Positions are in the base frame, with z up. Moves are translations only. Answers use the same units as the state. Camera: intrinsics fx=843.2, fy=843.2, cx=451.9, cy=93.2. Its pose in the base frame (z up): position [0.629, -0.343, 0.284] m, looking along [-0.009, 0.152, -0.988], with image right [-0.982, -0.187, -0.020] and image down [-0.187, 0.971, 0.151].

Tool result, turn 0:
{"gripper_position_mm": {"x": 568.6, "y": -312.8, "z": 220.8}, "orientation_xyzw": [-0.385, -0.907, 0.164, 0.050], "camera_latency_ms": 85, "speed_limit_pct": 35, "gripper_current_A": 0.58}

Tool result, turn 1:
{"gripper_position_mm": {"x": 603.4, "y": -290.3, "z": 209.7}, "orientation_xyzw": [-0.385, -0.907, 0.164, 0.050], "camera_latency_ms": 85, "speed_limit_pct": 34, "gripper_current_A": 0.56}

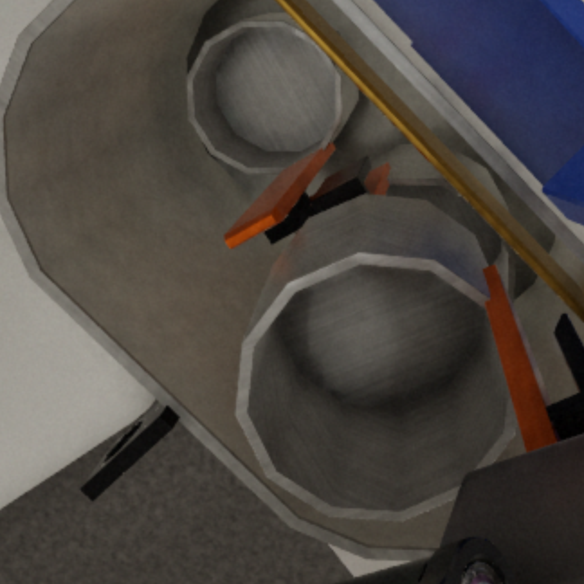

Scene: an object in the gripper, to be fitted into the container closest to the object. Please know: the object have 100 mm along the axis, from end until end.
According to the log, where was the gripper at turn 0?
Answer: {"x": 568.6, "y": -312.8, "z": 220.8}
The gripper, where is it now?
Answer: {"x": 603.4, "y": -290.3, "z": 209.7}
